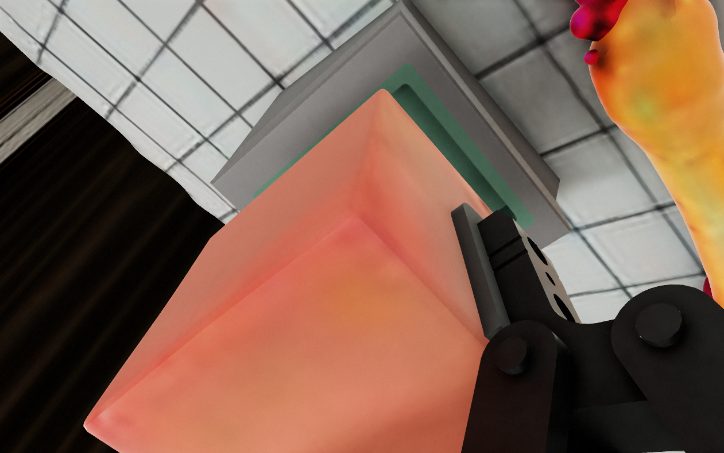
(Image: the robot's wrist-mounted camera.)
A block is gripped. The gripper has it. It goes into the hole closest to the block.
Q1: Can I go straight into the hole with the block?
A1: No. Shift the block 5.6 mm to the right and 12.6 mm further from the camera. Then push it straight in.
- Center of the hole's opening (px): [393, 208]
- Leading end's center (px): [372, 252]
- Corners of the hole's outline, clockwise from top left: [268, 196], [406, 81], [519, 220], [383, 308]
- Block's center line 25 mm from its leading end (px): [366, 305]
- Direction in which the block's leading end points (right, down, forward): [0.08, -0.49, 0.87]
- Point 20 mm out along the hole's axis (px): [391, 233]
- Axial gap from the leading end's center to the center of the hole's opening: 54.6 mm
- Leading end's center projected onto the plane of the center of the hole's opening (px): [381, 177]
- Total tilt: 0°
